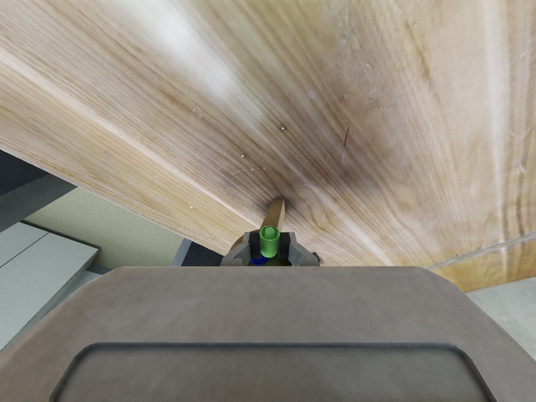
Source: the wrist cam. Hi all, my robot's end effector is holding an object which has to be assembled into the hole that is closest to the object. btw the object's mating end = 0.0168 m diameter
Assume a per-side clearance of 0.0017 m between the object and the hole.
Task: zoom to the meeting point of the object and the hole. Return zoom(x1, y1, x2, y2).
zoom(230, 190, 330, 290)
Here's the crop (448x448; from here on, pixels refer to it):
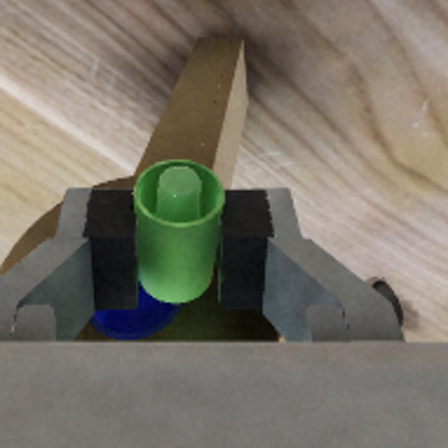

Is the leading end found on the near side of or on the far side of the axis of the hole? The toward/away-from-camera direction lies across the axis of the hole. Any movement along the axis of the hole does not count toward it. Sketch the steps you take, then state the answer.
Leading end at [174, 271], hole at [133, 289]
Gap along the axis ≈ 6.3 mm
Pushed straight in, it lands at [178, 287]
Its miss has a component of 11.4 px to the near side
Scale that way ≈ 4.07 px/mm
Offset = 11.4 / 4.07 = 2.8 mm
Answer: near side

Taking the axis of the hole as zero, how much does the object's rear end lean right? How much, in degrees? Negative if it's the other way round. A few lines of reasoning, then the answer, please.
Leading end at [174, 271]
20 mm back along its center line: [178, 205]
If it were straight, that would be at [161, 211]
The difference has a component of 17.9 px right
At about 5.21 px/mm, that's 17.9 / 5.21 = 3.4 mm
Its rear end leans asin(3.4 / 20) = 10° that way, so its leading end points left
Answer: 10

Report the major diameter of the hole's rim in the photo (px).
94

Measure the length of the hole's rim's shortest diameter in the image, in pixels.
80

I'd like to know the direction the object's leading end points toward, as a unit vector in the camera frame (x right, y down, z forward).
[-0.03, 0.82, 0.58]

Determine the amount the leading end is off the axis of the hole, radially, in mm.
9.8
